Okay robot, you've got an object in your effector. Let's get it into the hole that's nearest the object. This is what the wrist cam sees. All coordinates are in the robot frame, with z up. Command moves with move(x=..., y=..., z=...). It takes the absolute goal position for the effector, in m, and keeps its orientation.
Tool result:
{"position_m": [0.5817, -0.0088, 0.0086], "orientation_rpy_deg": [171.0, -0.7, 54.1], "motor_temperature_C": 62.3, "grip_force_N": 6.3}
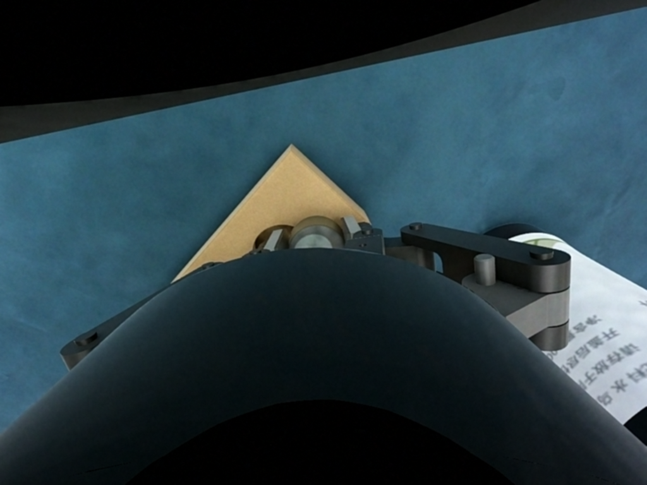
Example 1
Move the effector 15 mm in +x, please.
move(x=0.5967, y=-0.0088, z=0.0086)
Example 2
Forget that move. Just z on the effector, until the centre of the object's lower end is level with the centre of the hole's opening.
move(x=0.5817, y=-0.0088, z=0.0036)
